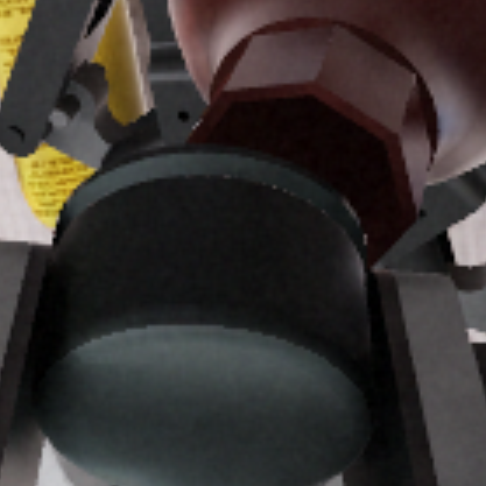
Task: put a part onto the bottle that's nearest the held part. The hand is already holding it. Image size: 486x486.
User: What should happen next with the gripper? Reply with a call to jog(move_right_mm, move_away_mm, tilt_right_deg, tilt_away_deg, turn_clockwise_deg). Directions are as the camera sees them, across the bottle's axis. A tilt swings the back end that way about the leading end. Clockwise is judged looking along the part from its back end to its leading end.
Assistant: jog(5.2, -5.5, -17, -8, 0)
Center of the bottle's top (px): (295, 184)
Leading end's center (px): (208, 253)
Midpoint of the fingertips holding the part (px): (200, 382)
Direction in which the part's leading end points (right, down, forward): [0.08, -0.63, 0.77]
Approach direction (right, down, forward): [0.32, -0.44, 0.84]
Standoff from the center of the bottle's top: 8.0 mm
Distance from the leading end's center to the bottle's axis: 7.6 mm
